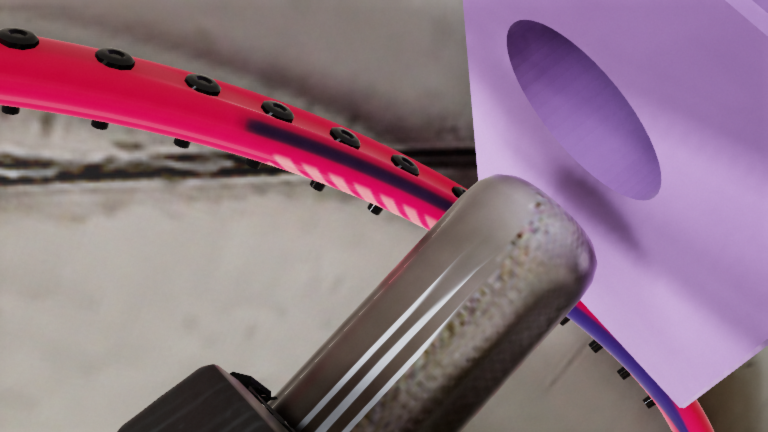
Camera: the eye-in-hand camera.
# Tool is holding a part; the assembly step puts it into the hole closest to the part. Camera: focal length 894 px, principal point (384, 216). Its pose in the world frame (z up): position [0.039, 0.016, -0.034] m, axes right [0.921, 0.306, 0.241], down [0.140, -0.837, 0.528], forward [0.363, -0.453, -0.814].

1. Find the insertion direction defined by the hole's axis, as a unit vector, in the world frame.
[0.67, 0.70, -0.23]
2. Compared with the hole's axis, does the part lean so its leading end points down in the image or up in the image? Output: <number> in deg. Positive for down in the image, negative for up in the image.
-8
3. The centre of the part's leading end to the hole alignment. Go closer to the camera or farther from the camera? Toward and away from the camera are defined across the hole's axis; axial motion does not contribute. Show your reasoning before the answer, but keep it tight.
Leading end at (551, 212), hole at (579, 112)
Gap along the axis ≈ 4.3 mm
Pushed straight in, it lands at (589, 182)
Its miss has a component of 37.4 px farther from the camera
Scale that way ≈ 4.08 px/mm
Offset = 37.4 / 4.08 = 9.2 mm
So: closer
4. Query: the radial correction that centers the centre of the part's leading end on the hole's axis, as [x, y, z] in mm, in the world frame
[-6.4, 7.3, 3.7]
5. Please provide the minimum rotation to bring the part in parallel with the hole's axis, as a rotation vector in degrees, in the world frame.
[2, -4, -7]
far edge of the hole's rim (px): (554, 137)
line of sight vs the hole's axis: 70 deg
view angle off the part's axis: 76 deg
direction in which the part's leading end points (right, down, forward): [0.68, -0.72, 0.11]
